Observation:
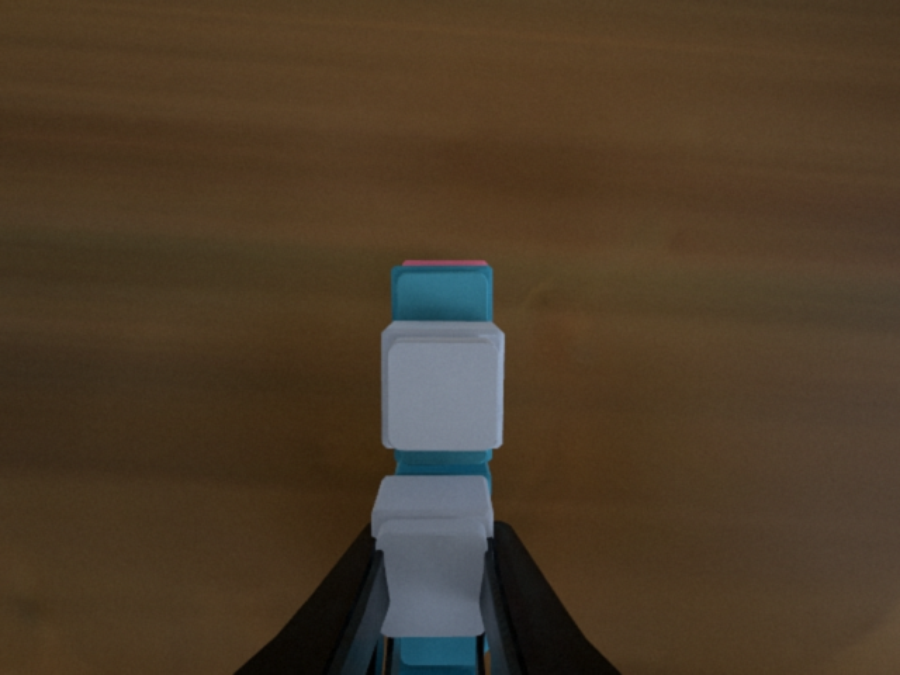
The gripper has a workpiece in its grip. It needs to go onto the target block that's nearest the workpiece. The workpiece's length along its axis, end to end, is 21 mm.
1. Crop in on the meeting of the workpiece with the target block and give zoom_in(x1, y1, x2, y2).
zoom_in(200, 225, 650, 675)
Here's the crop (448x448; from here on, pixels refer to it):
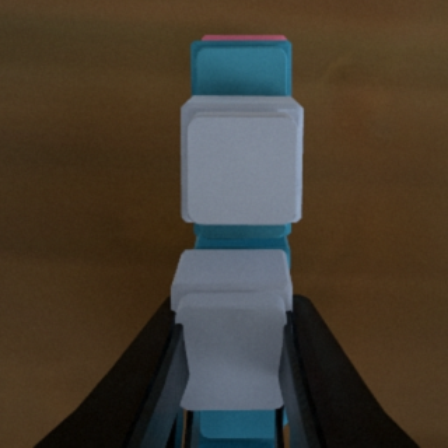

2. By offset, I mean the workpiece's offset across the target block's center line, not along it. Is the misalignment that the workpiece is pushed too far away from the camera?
No

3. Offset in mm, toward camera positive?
12 mm

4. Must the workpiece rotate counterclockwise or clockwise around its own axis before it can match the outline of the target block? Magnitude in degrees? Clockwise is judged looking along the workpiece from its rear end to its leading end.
Clockwise, 0.5 deg

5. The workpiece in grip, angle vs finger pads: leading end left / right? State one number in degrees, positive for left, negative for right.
0.0

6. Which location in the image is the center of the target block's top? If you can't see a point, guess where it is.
(241, 353)

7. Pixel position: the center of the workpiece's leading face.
(234, 298)

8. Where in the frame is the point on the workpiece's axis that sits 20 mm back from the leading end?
(231, 357)

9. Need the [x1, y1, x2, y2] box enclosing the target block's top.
[197, 263, 286, 439]

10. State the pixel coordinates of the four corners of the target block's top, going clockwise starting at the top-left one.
(197, 263), (286, 263), (284, 439), (198, 439)

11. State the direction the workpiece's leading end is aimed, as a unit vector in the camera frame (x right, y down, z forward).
[0.00, -0.12, 0.99]

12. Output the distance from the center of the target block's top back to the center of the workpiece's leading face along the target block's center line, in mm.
2 mm

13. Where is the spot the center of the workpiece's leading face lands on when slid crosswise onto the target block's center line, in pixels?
(241, 358)

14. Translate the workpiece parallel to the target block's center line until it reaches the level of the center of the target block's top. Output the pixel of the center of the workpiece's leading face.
(234, 294)

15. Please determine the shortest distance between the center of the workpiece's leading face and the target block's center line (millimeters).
12 mm
